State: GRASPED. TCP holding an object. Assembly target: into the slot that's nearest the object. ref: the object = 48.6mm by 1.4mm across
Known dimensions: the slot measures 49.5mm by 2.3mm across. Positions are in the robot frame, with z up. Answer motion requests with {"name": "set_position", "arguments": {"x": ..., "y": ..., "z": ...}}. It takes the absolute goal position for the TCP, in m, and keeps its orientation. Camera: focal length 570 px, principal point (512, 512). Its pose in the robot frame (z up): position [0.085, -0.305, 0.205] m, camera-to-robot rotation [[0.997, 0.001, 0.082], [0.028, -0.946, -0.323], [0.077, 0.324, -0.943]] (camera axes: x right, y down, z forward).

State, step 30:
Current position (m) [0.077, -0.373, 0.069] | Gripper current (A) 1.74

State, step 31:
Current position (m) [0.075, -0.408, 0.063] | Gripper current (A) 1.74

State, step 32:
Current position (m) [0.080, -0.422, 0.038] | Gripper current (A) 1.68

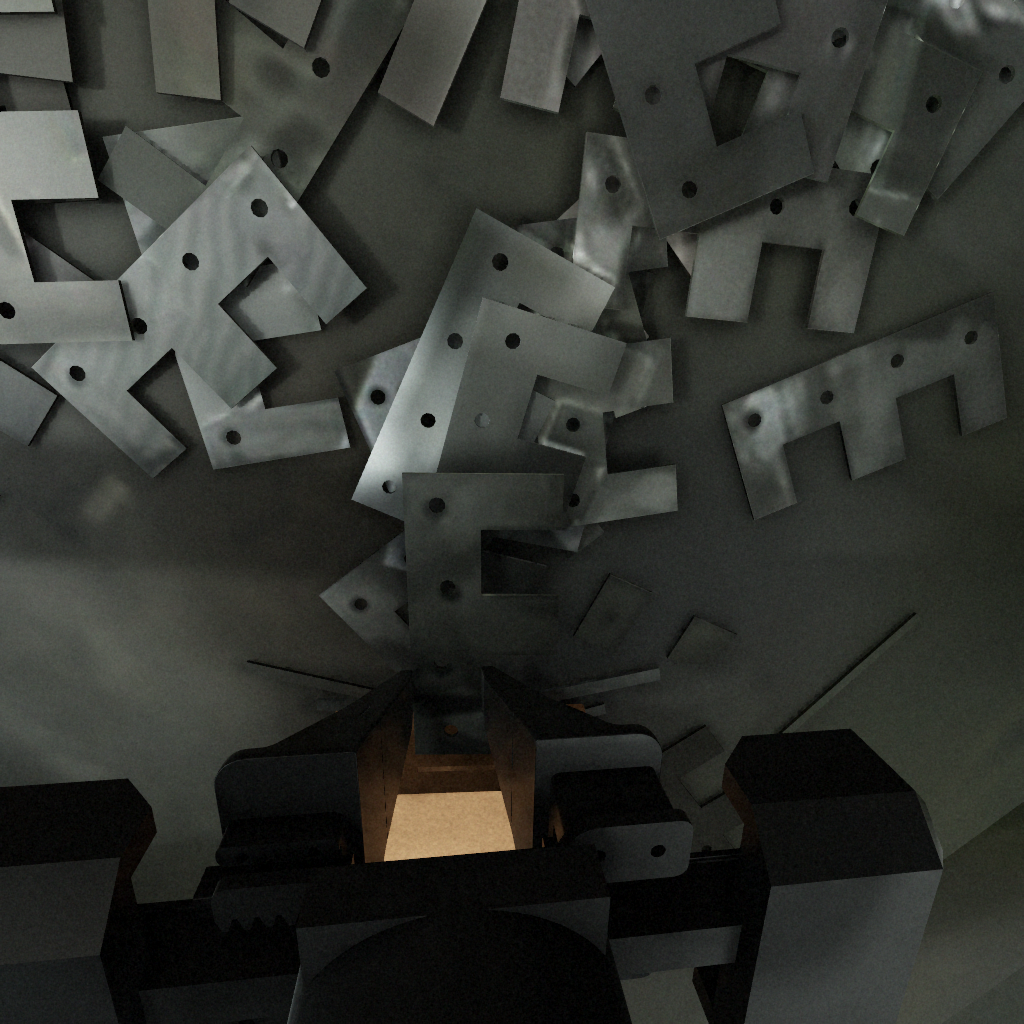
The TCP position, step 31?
[0.075, -0.408, 0.063]

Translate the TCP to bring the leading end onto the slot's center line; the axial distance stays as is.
{"name": "set_position", "arguments": {"x": 0.081, "y": -0.422, "z": 0.033}}

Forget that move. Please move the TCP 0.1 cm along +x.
{"name": "set_position", "arguments": {"x": 0.081, "y": -0.422, "z": 0.038}}
